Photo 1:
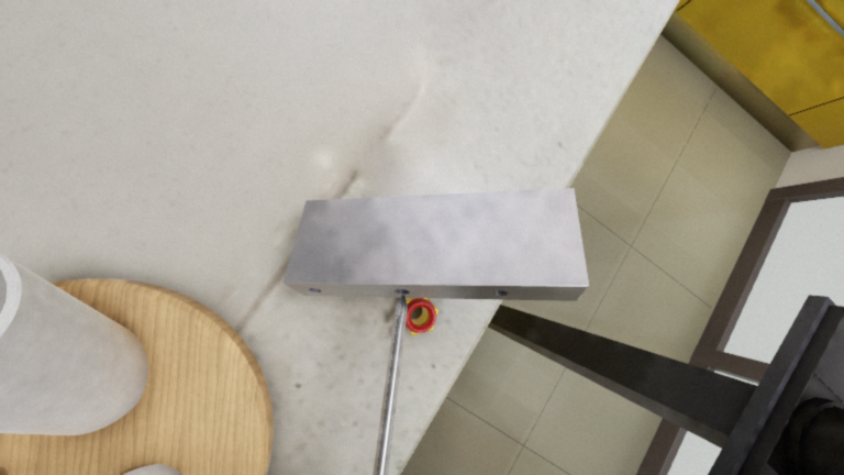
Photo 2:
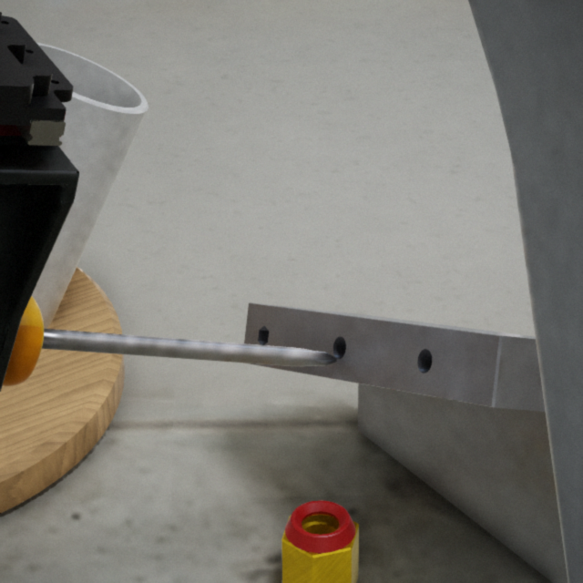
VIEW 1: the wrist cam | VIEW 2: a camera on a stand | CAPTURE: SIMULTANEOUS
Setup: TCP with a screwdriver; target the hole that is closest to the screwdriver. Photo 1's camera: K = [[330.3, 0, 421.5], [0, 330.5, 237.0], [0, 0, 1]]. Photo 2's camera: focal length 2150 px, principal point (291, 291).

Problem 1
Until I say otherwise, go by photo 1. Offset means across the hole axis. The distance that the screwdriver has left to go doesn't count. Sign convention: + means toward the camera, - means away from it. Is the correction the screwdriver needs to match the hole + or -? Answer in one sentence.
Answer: The correction is +.

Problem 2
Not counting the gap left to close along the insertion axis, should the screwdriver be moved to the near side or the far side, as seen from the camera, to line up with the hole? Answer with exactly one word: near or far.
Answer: near

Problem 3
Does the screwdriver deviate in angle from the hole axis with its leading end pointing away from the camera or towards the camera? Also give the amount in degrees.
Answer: 1° towards

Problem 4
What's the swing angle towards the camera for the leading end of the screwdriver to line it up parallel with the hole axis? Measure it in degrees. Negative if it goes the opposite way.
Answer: -1

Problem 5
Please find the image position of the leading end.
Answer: (403, 295)

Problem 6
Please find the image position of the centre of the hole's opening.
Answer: (402, 291)

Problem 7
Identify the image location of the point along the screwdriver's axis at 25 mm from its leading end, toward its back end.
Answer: (396, 350)

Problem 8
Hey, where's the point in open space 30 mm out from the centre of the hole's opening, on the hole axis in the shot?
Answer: (394, 359)

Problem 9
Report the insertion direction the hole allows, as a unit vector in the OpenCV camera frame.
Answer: [0.08, -0.89, 0.45]

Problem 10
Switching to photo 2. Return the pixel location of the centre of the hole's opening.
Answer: (339, 347)

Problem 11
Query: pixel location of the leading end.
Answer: (336, 360)

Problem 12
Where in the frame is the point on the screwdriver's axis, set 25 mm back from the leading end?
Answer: (266, 354)

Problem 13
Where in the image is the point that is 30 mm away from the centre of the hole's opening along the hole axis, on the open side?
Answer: (256, 340)

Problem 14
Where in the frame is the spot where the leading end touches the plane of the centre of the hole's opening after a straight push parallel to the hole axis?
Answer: (337, 360)

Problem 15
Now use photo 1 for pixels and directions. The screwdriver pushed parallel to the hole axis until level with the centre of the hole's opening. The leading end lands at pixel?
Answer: (403, 294)

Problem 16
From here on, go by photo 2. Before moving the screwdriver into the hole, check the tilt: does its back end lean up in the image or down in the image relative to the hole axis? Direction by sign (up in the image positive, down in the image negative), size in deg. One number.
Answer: -1

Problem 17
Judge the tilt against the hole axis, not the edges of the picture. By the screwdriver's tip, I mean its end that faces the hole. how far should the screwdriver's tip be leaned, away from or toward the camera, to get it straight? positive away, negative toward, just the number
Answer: +2°
